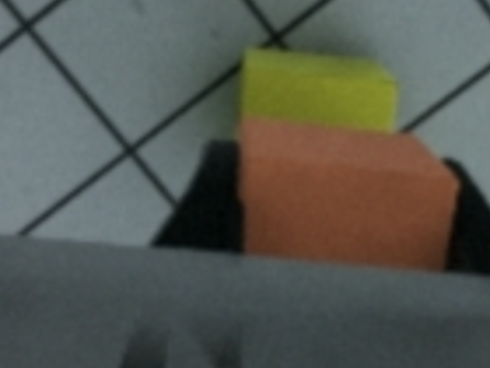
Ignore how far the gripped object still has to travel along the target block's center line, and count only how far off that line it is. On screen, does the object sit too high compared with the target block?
No
